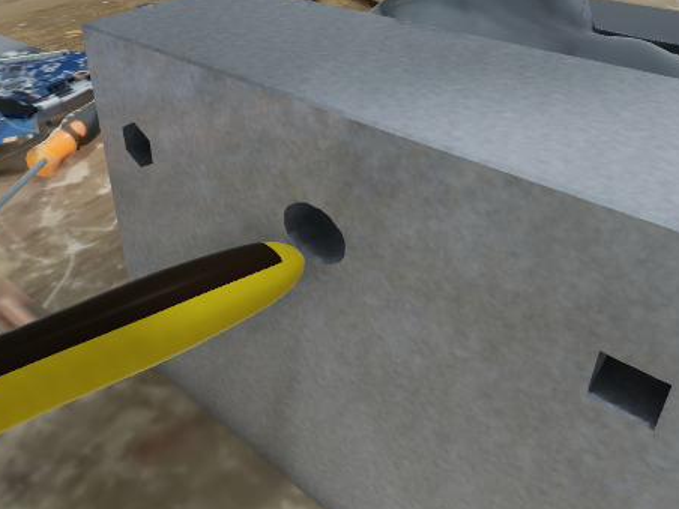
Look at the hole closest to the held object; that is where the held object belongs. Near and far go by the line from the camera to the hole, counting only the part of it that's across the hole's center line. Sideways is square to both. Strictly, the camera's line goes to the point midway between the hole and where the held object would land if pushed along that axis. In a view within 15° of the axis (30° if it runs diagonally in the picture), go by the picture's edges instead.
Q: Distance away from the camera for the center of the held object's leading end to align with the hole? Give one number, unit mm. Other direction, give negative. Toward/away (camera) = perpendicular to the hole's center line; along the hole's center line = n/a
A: -2.7
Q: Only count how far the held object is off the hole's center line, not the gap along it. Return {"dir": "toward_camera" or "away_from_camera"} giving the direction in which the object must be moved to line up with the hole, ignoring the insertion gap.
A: {"dir": "toward_camera"}
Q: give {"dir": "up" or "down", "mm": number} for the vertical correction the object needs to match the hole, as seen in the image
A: {"dir": "up", "mm": 1.2}
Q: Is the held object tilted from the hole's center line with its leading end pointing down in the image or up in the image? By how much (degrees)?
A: Down, 11°
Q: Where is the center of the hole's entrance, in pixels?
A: (313, 233)
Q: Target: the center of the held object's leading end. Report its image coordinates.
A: (296, 256)
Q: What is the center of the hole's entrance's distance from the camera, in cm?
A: 9.5 cm
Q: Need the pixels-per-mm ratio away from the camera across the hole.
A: 4.0
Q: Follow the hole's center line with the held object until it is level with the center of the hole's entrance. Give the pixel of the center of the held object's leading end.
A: (309, 246)
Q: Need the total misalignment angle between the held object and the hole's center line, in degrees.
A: 11°
